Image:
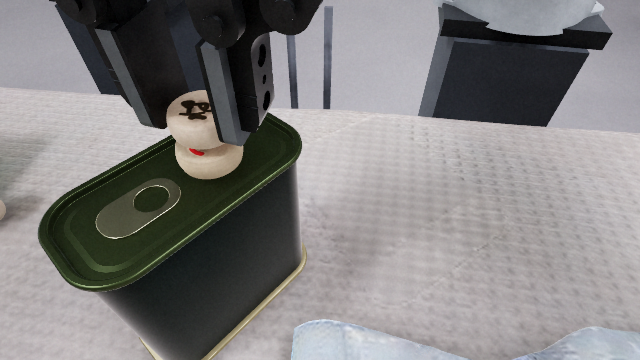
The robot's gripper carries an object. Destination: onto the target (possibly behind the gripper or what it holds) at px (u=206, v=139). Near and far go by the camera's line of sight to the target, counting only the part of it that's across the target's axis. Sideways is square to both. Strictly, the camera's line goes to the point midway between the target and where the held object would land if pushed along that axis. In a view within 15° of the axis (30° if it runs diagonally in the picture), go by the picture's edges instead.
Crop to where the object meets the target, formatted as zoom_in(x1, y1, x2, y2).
zoom_in(120, 70, 260, 210)
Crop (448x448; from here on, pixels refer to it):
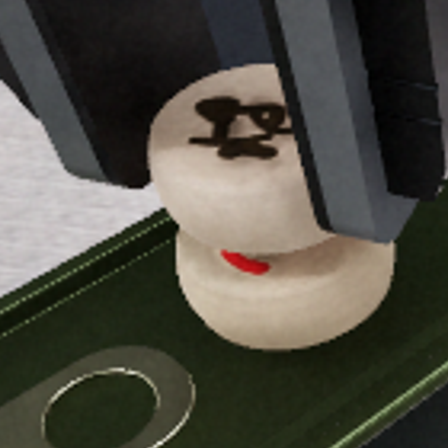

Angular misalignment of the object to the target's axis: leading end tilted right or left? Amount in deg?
2 deg left

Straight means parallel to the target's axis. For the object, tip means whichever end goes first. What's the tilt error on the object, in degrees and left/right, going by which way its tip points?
2° left

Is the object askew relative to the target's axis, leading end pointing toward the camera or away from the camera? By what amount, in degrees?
0 deg

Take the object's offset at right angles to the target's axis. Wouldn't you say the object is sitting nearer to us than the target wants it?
No

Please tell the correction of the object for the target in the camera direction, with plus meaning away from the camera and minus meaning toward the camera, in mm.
-2.0 mm
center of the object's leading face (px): (277, 191)
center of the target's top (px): (278, 221)
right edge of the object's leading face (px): (378, 169)
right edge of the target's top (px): (378, 196)
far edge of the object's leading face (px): (259, 133)
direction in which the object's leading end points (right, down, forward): [-0.03, 0.68, 0.73]
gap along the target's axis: 2.7 mm
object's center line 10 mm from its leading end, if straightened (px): (256, 119)
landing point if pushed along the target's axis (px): (282, 209)
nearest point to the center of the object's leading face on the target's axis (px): (272, 203)
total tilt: 2 deg
